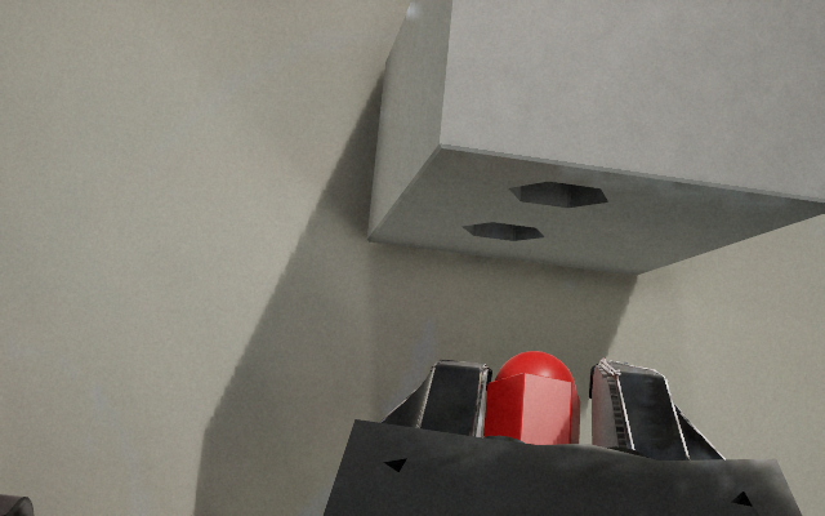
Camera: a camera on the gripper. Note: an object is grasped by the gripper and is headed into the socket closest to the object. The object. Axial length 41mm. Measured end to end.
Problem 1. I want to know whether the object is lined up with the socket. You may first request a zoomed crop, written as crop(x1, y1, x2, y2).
crop(250, 56, 710, 516)
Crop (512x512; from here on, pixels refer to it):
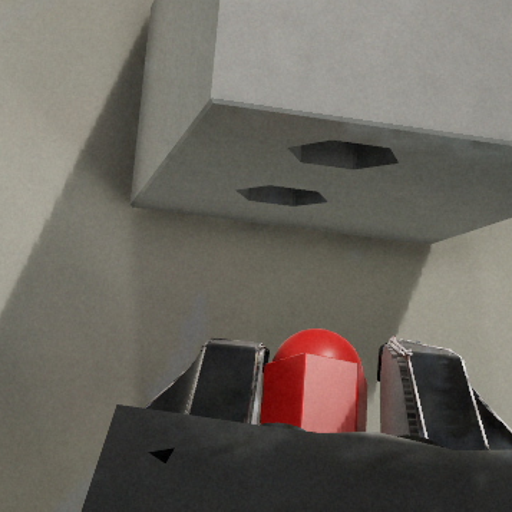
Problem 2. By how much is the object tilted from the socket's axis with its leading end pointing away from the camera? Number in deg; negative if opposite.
20
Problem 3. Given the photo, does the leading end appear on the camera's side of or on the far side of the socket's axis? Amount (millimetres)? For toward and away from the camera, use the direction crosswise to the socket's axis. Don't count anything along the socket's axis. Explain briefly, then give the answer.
Leading end at (318, 332), socket at (343, 155)
Gap along the axis ≈ 30.2 mm
Pushed straight in, it lands at (332, 139)
Its miss has a component of 15.1 px towards the camera
Scale that way ≈ 1.56 px/mm
Offset = 15.1 / 1.56 = 9.7 mm
Final answer: Camera's side, 9.7 mm
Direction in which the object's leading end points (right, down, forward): [0.12, -0.86, 0.50]
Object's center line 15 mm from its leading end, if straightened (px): (311, 433)
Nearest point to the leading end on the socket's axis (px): (330, 338)
